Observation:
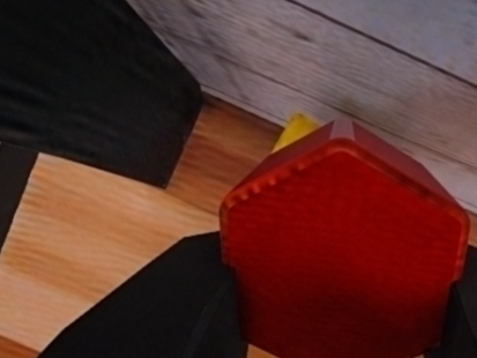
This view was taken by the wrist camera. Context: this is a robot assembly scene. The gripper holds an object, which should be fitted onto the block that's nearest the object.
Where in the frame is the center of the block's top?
x=315, y=189
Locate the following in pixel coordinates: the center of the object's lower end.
x=342, y=209
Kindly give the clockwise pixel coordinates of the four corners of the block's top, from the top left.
x=294, y=109, x=391, y=166, x=334, y=265, x=239, y=211
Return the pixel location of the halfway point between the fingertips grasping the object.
x=340, y=278
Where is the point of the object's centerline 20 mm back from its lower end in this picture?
x=341, y=236
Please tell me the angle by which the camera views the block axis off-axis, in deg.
5.8
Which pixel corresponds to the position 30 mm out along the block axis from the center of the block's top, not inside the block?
x=309, y=173
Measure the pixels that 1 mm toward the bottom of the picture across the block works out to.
4.0
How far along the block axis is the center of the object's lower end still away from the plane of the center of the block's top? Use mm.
Unclear when looking along the axis: probably 2 to 14 mm. A side view would help.
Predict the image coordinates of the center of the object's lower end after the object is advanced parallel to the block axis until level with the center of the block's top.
x=341, y=211
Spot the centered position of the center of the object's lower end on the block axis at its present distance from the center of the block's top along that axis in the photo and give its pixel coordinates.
x=313, y=186
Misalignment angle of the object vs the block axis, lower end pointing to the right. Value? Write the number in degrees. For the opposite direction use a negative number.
1.7
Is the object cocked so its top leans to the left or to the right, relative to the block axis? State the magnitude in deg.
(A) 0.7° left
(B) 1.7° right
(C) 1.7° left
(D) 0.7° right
C
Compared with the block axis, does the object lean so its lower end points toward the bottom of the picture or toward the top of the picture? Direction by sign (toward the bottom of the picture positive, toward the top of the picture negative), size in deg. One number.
-18.0
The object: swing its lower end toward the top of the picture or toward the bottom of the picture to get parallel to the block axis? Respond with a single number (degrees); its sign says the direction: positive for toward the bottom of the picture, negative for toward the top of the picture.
18.0
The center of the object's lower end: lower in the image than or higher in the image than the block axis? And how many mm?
5.6 mm lower
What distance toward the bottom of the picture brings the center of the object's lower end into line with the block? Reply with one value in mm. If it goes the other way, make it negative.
-5.6
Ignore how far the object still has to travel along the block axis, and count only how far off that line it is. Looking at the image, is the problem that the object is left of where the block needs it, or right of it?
It's right of it.
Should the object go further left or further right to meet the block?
left
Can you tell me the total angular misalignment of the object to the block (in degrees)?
18.1
